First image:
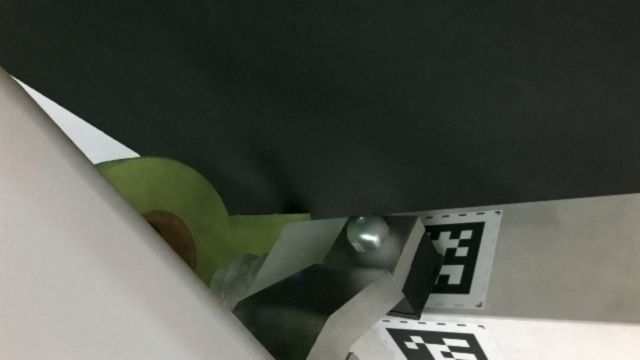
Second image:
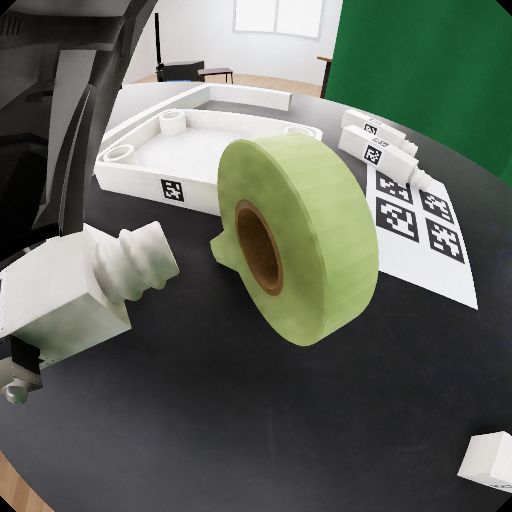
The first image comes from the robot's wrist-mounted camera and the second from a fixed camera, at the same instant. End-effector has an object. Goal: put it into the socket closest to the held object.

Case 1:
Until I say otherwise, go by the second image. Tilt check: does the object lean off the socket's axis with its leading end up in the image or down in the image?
up
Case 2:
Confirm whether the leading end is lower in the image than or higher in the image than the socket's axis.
higher
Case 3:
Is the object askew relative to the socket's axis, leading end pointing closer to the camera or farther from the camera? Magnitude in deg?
closer, 1°
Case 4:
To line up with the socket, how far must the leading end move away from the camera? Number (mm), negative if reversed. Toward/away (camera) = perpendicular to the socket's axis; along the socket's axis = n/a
-8.8
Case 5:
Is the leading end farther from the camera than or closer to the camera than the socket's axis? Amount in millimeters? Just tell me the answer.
farther, 8.8 mm
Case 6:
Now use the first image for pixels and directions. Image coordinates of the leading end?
[231, 291]
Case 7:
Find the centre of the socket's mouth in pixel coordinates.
[157, 260]
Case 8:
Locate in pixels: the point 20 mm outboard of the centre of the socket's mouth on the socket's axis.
[193, 263]
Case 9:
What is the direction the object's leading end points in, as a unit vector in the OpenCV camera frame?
[-0.80, 0.12, 0.59]
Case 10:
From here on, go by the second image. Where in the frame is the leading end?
[168, 246]
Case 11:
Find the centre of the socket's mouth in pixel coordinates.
[255, 248]
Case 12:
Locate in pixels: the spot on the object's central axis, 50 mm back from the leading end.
[54, 302]
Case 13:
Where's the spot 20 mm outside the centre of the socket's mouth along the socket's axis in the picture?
[199, 269]
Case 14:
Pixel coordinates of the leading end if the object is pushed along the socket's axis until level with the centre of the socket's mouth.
[238, 223]
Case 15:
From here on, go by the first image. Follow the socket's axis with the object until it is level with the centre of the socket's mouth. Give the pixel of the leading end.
[181, 284]
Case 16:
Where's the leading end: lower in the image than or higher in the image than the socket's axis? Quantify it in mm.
lower, 7.2 mm
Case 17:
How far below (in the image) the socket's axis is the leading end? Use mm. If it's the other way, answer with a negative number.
7.2
